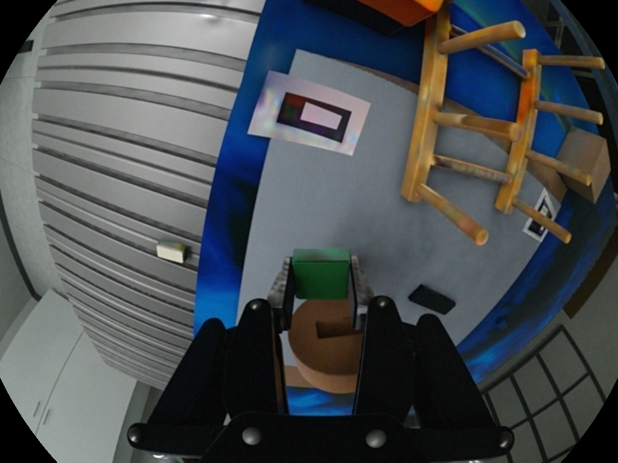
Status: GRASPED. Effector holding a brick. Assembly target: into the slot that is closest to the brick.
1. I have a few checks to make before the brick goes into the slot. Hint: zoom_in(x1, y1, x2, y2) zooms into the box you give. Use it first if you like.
zoom_in(250, 220, 410, 380)
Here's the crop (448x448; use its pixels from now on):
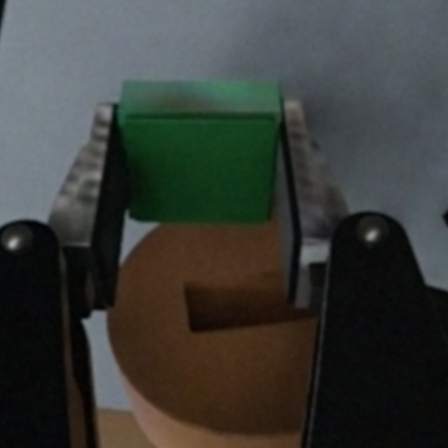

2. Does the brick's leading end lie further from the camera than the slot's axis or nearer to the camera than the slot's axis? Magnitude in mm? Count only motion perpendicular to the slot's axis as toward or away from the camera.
further, 9.5 mm

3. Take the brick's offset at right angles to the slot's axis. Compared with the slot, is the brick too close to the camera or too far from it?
Too far

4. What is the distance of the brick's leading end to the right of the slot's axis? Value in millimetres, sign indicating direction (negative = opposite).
-12.3

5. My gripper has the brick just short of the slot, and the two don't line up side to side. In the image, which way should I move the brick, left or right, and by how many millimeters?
Right, 12.3 mm

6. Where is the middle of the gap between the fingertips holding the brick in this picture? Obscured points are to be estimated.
[200, 141]

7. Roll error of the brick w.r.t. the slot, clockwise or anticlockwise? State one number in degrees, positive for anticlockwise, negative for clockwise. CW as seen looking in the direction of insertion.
-6

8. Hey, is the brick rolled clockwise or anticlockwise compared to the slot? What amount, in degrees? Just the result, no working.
clockwise, 6°

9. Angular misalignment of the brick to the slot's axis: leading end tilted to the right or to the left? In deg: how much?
left, 4°

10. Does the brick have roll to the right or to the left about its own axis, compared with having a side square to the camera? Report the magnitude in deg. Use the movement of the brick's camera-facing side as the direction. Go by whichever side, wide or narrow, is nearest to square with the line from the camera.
left, 1°

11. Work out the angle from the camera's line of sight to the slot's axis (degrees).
35°

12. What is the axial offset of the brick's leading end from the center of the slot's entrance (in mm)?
23.5 mm

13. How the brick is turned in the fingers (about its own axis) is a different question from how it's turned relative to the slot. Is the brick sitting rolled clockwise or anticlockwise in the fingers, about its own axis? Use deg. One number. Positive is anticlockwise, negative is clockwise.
-1

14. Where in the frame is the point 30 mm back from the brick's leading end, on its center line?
[200, 105]

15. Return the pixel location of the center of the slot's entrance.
[259, 298]

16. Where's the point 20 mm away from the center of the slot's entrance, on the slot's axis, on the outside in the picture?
[258, 246]

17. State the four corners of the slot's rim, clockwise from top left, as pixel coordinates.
[182, 281], [326, 263], [339, 314], [186, 333]

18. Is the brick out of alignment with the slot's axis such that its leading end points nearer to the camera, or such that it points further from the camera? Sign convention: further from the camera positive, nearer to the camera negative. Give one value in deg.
1

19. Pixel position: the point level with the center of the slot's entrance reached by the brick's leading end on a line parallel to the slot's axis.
[206, 271]

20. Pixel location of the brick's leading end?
[200, 208]
